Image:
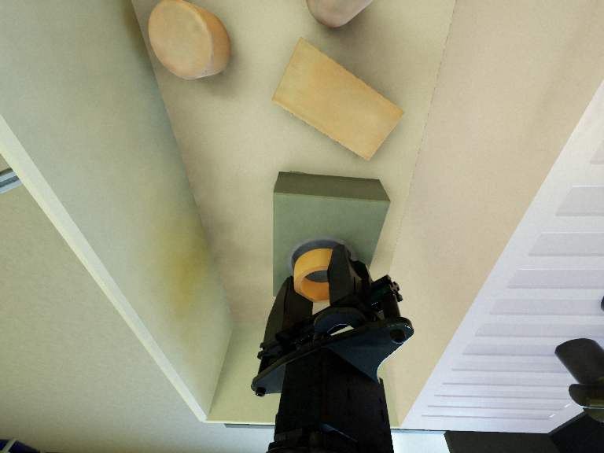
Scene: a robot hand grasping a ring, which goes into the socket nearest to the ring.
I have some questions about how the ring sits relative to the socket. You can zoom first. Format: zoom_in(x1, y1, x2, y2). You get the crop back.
zoom_in(270, 200, 380, 310)
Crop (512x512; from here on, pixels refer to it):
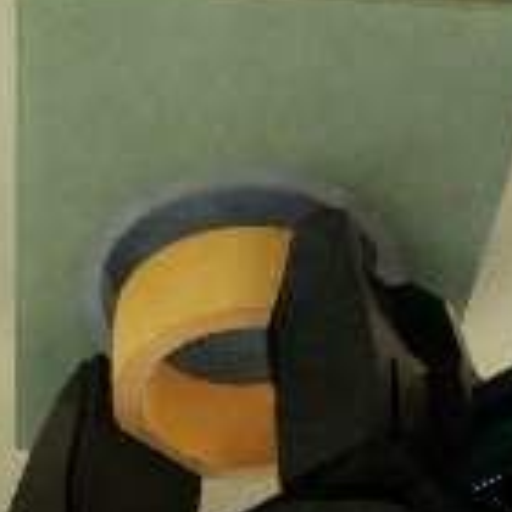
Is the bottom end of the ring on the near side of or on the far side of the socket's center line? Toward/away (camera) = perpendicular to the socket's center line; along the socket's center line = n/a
Far side
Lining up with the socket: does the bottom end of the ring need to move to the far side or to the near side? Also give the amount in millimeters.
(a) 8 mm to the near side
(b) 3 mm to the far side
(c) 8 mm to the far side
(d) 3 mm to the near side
d
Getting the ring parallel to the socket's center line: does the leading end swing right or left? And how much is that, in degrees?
1 degree right
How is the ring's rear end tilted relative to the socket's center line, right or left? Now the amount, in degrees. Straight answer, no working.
1 degree right
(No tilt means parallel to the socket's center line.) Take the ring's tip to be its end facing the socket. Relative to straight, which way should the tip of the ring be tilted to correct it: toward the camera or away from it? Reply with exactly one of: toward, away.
away
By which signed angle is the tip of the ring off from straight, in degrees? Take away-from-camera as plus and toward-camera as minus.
-4°
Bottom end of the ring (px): [245, 320]
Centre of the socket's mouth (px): [242, 296]
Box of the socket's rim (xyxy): [99, 185, 386, 393]
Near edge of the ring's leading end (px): [240, 226]
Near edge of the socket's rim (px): [236, 184]
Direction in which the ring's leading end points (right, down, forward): [0.01, -0.63, 0.78]
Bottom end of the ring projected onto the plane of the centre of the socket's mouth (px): [244, 308]
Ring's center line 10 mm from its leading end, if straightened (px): [247, 368]
